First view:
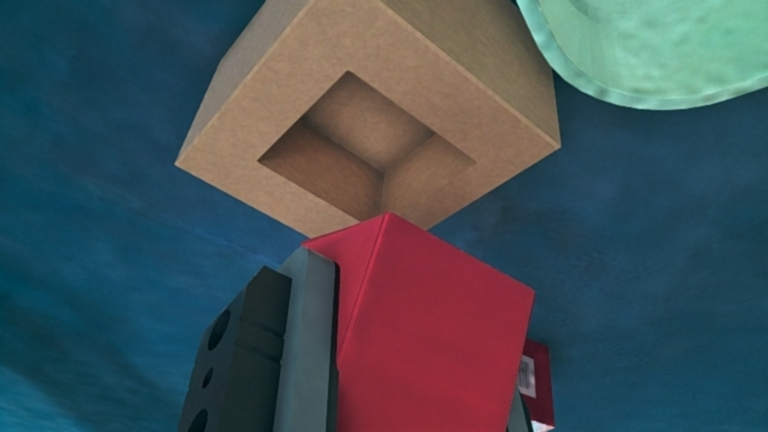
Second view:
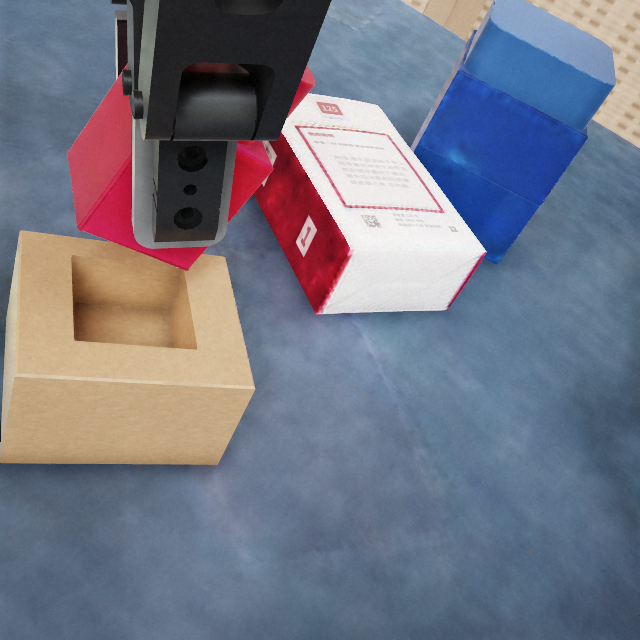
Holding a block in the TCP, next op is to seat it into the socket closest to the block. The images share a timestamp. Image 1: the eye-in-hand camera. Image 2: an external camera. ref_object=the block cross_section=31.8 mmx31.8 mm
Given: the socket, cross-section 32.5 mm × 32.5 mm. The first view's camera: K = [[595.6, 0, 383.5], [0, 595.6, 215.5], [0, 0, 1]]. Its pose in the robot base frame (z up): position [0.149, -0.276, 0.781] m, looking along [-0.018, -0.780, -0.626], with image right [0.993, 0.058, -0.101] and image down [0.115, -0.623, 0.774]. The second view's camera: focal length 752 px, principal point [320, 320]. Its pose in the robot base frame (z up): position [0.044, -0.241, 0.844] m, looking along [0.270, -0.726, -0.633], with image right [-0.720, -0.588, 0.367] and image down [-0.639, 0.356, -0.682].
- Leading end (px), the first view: [412, 264]
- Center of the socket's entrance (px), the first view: [364, 161]
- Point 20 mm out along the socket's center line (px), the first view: [350, 240]
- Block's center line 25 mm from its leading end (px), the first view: [371, 401]
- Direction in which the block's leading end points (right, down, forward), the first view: [0.29, -0.88, 0.37]
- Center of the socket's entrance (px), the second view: [133, 301]
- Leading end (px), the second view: [127, 212]
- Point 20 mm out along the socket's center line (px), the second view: [149, 248]
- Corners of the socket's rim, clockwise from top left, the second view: [71, 254], [183, 268], [197, 349], [73, 340]
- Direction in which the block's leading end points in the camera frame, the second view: [-0.64, 0.63, 0.44]
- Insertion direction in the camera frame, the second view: [-0.37, 0.68, 0.63]
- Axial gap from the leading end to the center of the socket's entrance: 22.6 mm
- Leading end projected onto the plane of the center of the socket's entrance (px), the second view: [111, 273]
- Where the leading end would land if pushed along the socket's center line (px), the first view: [419, 173]
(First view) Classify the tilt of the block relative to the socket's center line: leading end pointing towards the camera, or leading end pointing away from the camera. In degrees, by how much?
Towards, 16.6°
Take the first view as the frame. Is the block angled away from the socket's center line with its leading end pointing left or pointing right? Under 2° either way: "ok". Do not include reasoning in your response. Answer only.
Right
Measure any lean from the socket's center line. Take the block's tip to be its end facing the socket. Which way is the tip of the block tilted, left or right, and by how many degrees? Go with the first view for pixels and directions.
Right, 9.9 degrees
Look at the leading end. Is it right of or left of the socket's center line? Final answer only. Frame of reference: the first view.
Right
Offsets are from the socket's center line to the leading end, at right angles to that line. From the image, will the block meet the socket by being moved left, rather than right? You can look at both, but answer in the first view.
Yes
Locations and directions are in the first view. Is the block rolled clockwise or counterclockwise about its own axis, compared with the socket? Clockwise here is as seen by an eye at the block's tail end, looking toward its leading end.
Counterclockwise
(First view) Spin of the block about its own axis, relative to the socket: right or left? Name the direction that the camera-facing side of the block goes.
Left
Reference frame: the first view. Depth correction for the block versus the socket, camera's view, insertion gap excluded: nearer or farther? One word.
nearer
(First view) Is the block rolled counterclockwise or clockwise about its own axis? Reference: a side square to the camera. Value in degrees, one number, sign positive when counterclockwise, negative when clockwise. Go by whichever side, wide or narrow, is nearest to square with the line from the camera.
-30.3
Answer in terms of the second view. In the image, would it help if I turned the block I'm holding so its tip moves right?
Yes
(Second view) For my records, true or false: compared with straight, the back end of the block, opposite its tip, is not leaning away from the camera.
False
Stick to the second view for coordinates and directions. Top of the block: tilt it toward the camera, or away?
Toward
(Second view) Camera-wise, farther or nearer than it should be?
Farther
